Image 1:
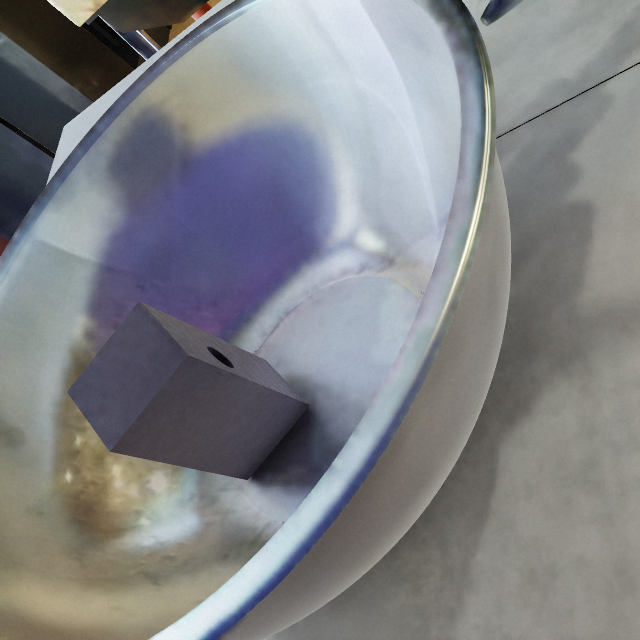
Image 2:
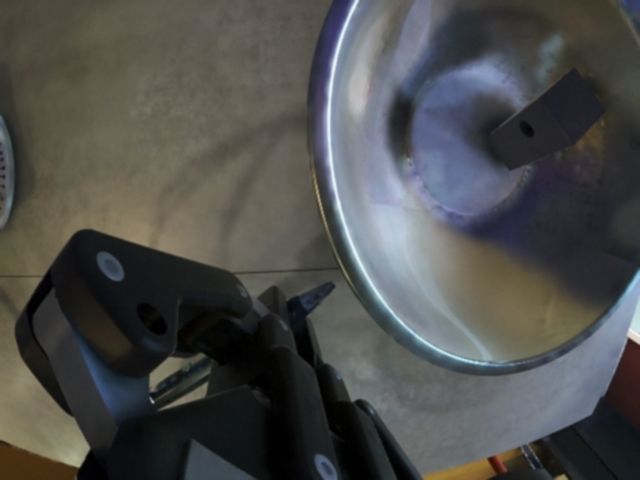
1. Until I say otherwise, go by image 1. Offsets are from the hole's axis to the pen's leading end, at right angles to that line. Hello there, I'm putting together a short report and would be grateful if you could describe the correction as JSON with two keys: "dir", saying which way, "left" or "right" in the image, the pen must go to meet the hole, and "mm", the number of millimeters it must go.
{"dir": "right", "mm": 2}

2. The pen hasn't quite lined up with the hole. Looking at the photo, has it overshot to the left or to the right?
It has overshot to the left.

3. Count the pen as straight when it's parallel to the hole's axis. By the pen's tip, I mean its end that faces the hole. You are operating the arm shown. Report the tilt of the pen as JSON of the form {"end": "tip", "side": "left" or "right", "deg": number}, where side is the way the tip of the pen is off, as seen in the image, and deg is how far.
{"end": "tip", "side": "left", "deg": 4}

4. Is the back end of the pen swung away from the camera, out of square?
Yes

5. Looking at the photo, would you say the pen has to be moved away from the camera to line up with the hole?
Yes
